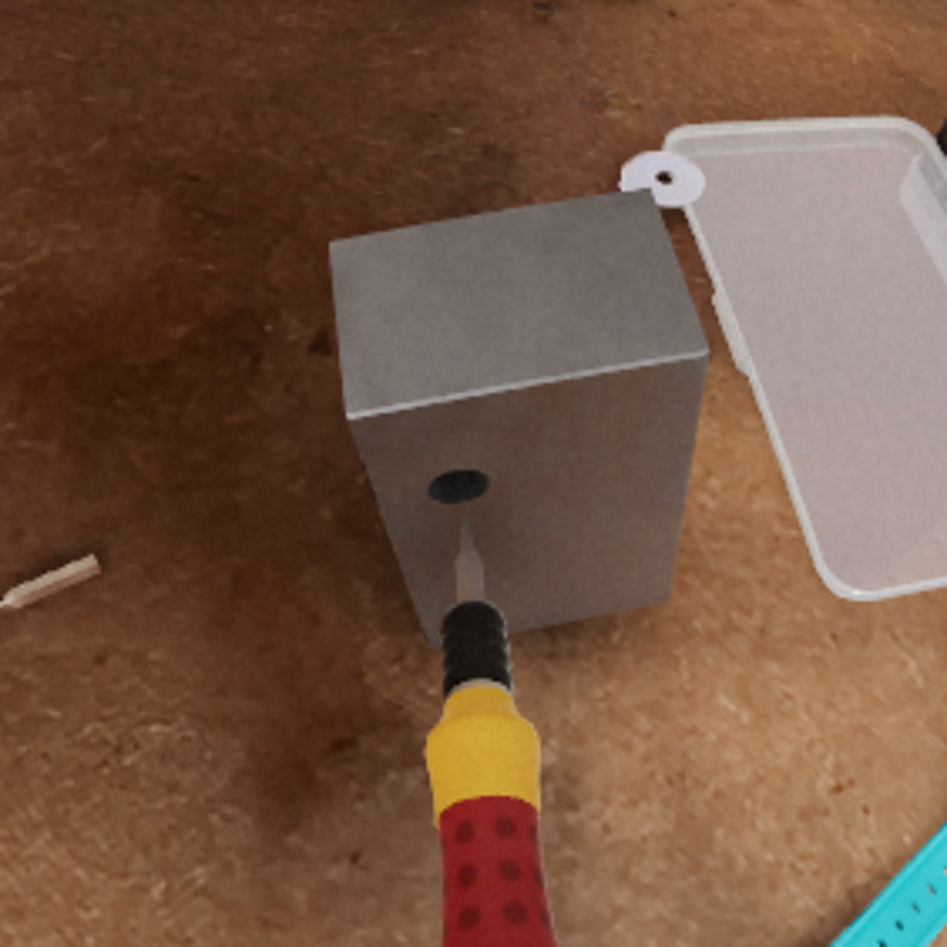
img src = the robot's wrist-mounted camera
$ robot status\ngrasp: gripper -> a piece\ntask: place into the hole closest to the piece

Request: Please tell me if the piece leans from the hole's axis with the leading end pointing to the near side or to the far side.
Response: far side
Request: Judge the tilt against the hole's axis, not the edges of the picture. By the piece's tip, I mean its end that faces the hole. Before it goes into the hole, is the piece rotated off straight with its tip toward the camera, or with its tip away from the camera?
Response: It's rotated with its tip away from the camera.
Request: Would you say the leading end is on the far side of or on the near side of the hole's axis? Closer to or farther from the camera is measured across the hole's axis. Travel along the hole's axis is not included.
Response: far side
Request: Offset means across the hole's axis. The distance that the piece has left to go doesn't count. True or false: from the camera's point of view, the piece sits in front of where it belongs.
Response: False
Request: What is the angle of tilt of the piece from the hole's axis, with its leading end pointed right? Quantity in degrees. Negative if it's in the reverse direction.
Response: 4
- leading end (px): (465, 521)
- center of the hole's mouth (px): (458, 487)
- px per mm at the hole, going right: 6.4
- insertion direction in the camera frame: [-0.18, -0.86, 0.48]
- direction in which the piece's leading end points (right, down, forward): [-0.10, -0.70, 0.70]
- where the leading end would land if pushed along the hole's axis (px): (464, 513)
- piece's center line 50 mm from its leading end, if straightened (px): (520, 820)
